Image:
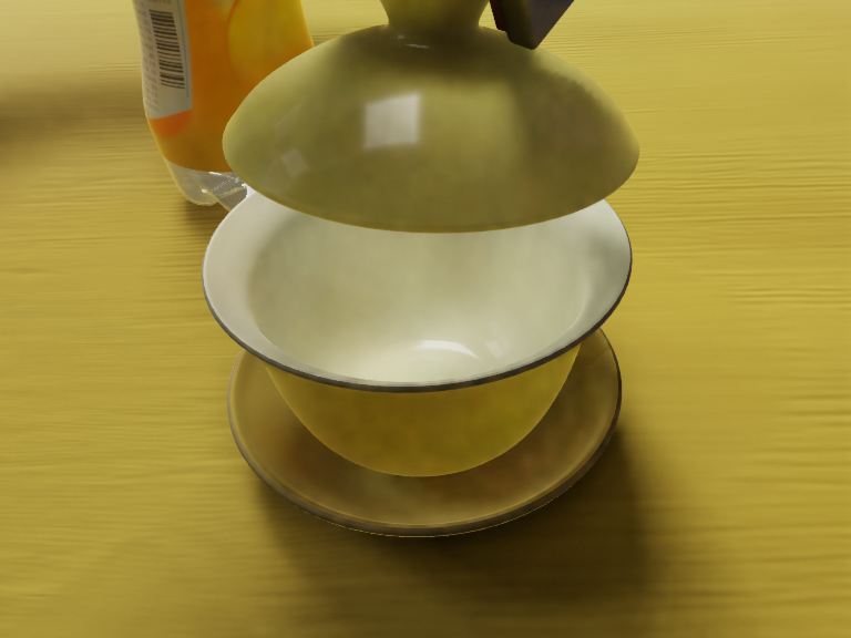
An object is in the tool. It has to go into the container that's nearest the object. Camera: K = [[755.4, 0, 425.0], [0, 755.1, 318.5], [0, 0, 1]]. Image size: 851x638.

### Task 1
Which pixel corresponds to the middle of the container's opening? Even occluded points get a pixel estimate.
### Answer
(416, 239)
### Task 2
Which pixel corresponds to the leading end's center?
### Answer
(431, 135)
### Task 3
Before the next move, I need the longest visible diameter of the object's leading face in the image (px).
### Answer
414
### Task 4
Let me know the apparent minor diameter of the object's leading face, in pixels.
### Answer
166
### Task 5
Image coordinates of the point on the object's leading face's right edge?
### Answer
(632, 136)
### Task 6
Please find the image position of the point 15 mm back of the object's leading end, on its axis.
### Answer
(433, 52)
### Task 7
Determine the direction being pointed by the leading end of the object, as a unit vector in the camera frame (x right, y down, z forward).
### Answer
[-0.02, 0.81, 0.59]
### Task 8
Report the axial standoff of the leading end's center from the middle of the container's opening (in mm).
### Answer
27.2
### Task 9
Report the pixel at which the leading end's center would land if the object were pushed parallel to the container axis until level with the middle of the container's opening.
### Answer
(435, 256)
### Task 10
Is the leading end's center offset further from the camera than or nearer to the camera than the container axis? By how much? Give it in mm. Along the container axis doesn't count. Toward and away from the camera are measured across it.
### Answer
6.5 mm nearer
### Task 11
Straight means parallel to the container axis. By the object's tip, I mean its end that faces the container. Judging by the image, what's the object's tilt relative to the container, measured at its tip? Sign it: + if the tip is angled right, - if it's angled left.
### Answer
-3°
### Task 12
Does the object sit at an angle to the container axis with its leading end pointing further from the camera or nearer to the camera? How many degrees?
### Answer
4 deg nearer
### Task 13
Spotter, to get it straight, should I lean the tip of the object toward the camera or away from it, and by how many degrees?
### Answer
Away from the camera, 4°
